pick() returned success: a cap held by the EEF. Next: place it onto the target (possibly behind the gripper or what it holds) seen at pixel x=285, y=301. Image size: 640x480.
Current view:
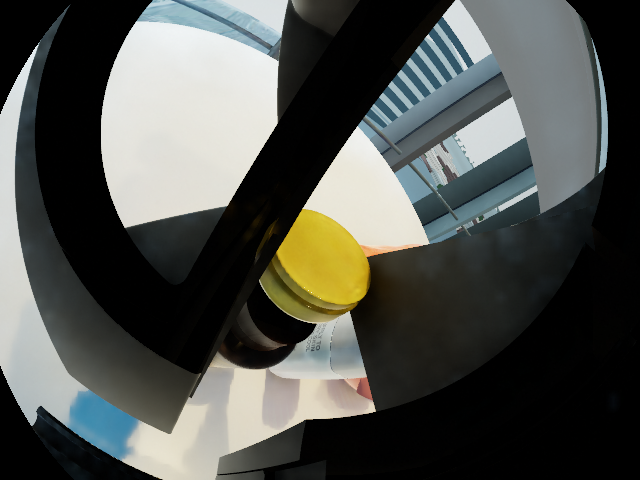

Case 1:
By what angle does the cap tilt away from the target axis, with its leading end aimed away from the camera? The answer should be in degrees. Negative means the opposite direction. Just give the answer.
1
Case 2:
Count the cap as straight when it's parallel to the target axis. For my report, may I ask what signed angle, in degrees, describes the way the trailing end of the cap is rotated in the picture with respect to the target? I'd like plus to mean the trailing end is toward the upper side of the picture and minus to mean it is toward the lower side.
+12°
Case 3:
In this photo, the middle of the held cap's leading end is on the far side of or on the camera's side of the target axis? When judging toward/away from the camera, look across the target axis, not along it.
far side
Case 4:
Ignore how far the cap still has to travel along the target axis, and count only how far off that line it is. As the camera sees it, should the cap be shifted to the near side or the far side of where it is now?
the near side
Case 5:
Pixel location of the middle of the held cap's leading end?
(306, 272)
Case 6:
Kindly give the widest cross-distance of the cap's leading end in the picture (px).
108
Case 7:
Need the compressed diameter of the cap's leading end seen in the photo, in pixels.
77
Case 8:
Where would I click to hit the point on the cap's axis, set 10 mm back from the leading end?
(320, 257)
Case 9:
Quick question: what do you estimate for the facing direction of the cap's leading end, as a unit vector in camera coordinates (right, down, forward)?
[-0.53, 0.60, 0.60]
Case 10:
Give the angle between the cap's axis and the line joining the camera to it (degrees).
45
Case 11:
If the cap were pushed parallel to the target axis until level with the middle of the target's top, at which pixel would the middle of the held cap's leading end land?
(295, 278)
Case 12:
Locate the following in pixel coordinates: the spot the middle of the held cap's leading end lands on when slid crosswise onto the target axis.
(297, 296)
